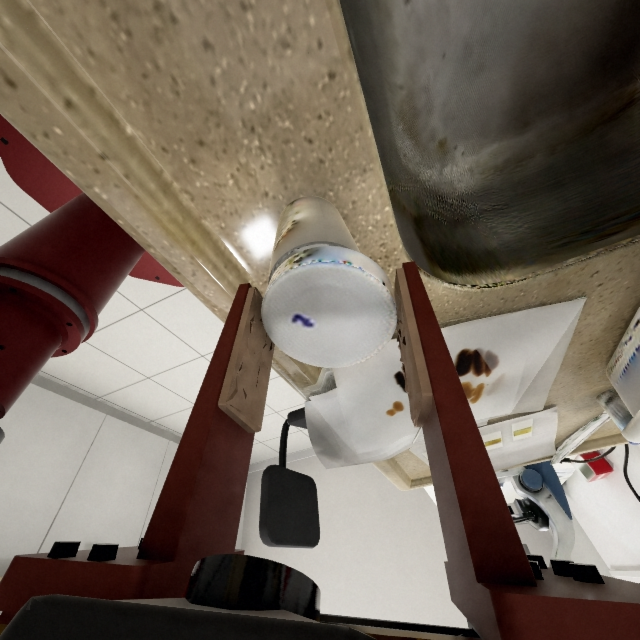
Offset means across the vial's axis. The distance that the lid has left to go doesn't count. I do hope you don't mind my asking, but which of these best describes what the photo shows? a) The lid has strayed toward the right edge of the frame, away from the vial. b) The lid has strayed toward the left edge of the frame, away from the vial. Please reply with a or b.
a
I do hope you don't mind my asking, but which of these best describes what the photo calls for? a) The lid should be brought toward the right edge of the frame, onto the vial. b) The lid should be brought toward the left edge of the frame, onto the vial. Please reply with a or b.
b
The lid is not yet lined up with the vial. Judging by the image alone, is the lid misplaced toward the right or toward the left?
Toward the right
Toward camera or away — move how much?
3 mm away from the camera.
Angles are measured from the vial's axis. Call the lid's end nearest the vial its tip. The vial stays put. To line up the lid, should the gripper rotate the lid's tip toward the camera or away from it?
Rotate the tip 7° toward the camera.
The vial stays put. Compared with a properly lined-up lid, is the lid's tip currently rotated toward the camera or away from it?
The tip is rotated 7° away from the camera.
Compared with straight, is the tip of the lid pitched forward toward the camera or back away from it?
The tip is pitched back away from the camera.
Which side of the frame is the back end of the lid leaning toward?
Left
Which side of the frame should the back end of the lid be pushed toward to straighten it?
Right
